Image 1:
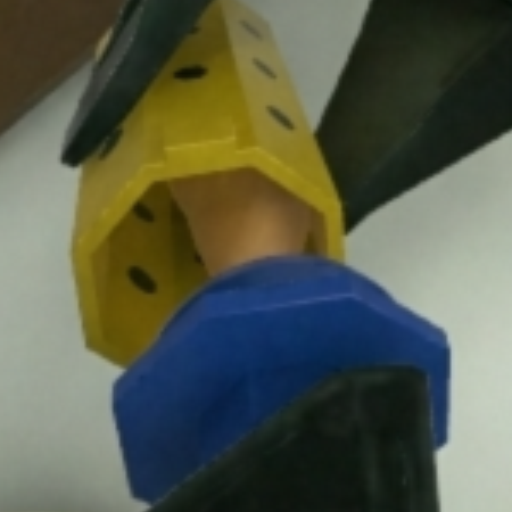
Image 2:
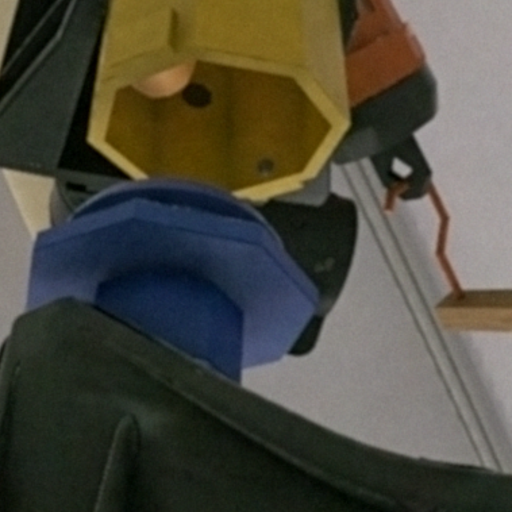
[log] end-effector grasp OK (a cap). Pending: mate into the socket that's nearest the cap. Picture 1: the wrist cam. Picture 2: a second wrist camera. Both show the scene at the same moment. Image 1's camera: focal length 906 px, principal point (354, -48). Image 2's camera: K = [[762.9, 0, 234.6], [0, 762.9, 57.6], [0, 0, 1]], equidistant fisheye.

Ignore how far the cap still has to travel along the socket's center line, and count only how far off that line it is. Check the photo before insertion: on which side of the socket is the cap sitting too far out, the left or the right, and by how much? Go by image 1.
The right, 9 mm

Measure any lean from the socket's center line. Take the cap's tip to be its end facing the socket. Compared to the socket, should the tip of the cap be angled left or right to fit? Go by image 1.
Left.

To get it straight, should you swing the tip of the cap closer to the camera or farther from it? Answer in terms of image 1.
farther

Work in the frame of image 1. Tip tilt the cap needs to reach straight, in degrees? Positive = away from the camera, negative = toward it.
+10°

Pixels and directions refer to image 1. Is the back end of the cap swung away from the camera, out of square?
Yes
